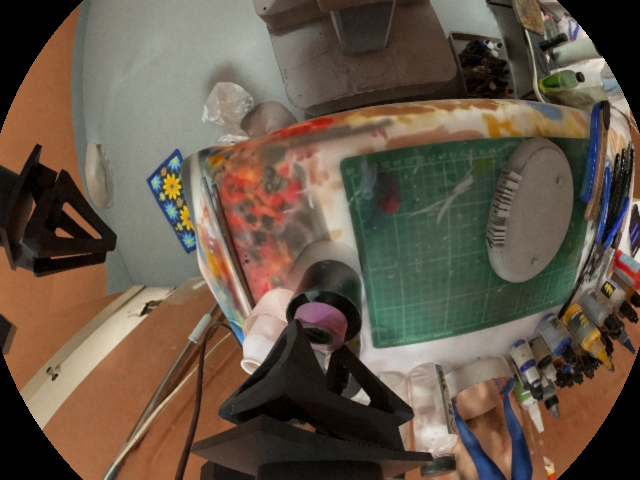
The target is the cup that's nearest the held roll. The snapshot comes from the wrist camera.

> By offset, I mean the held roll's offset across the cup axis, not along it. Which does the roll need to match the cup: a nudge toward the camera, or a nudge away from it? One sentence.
It needs a nudge away from the camera.
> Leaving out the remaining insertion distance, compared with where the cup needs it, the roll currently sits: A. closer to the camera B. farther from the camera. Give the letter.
A
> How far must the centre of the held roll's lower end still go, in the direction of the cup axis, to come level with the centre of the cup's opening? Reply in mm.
6.1 mm
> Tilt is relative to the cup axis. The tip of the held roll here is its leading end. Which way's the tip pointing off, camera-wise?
Toward the camera.
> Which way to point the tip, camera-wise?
Away from the camera.
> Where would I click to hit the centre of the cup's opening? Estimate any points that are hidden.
(323, 320)
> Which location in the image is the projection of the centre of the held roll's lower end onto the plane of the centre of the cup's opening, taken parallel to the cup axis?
(322, 313)
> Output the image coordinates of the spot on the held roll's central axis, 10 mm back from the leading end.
(318, 329)
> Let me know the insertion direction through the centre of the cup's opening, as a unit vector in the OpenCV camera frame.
[0.17, -0.39, 0.90]
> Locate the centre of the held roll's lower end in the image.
(321, 318)
